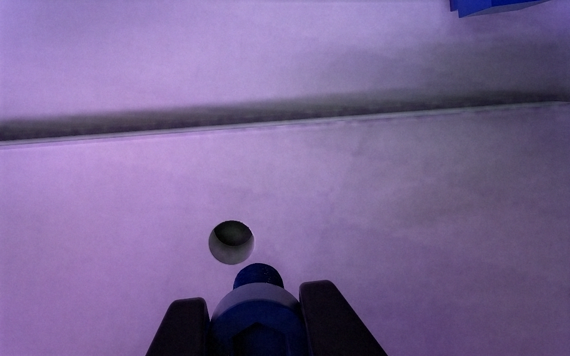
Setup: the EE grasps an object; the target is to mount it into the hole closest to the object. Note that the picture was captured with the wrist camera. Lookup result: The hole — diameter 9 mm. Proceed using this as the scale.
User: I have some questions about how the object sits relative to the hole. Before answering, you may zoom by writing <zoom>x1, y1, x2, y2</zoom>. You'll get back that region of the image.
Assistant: <zoom>140, 126, 370, 356</zoom>
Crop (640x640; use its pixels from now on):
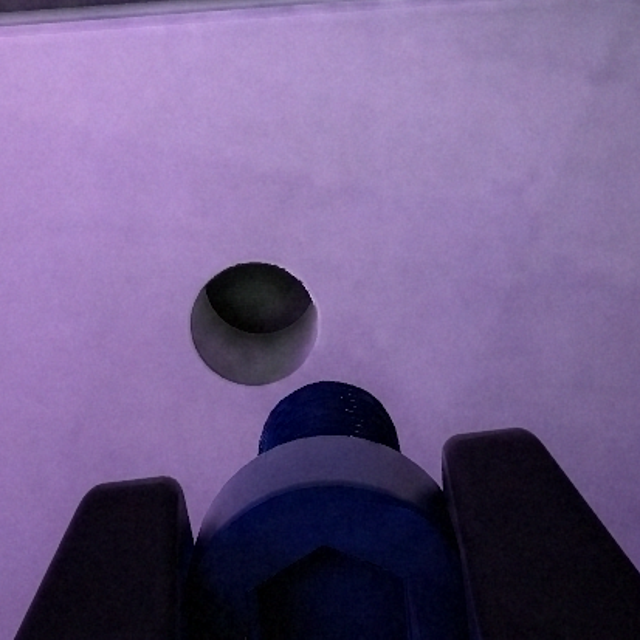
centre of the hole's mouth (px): (254, 324)
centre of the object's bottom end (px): (329, 446)
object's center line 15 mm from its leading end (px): (326, 525)
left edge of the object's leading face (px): (259, 444)
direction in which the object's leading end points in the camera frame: [-0.04, -0.08, 1.00]
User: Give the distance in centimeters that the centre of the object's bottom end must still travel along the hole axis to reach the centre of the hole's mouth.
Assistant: Can't tell exactly when looking along the axis: roughly 1.90 to 3.20 cm. A look from the side would help.
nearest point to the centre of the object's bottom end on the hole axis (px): (242, 422)
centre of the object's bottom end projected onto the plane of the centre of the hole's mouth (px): (325, 344)
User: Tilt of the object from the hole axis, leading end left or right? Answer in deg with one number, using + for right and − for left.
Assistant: 1
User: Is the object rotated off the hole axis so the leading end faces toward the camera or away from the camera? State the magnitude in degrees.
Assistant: 4° away
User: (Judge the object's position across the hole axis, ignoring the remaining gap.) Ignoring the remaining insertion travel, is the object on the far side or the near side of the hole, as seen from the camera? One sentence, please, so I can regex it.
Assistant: It is on the far side.
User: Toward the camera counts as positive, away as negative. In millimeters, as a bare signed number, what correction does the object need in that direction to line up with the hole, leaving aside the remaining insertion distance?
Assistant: 1.3
